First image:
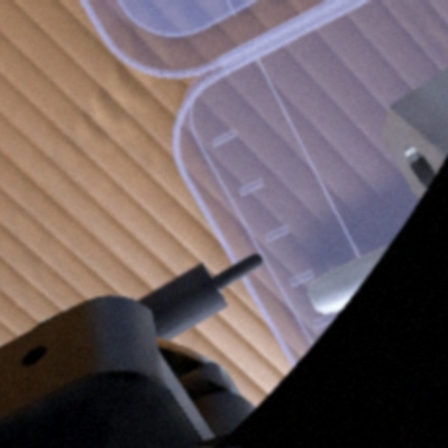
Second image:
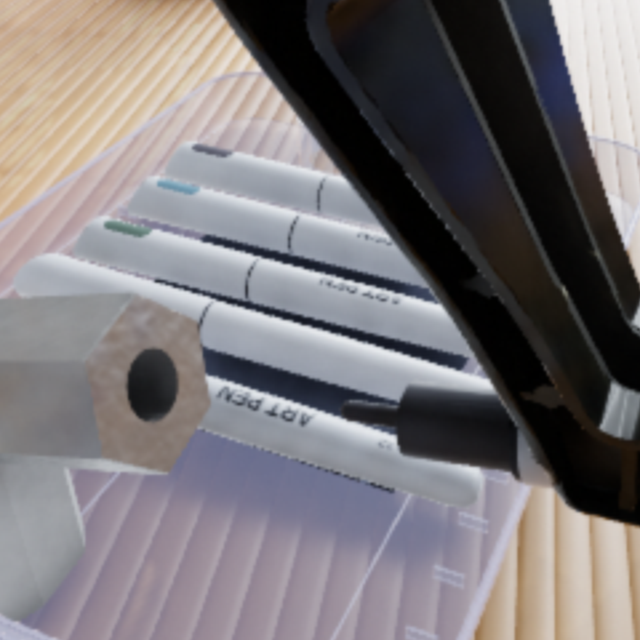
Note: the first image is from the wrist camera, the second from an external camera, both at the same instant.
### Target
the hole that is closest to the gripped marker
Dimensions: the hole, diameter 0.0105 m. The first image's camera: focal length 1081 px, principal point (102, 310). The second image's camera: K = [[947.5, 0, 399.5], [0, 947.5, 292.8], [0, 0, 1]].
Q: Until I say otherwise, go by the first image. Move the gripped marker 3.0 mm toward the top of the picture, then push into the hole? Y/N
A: No. That move goes the wrong way. Swing the gripped marker's rear end 3° toward the bottom of the picture and 5° to the near side, pivoting on its leading end. Move the gripped marker 3.0 mm toward the bottom of the picture. Then slide it straight in.
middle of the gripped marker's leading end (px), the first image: (262, 256)
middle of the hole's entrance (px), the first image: (423, 171)
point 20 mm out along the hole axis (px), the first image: (328, 234)
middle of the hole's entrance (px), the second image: (153, 385)
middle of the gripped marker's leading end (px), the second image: (341, 409)
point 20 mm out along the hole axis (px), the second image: (269, 386)
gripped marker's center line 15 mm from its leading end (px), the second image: (454, 423)
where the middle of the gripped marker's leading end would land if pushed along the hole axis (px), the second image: (147, 405)
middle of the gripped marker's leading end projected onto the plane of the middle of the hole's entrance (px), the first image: (413, 157)
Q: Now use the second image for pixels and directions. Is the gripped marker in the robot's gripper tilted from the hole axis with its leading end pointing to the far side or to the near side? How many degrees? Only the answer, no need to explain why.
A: 4° to the near side
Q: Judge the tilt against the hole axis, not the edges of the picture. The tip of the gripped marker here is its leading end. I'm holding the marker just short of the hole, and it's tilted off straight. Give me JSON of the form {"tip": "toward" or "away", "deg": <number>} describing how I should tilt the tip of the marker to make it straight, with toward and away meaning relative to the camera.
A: {"tip": "away", "deg": 4}
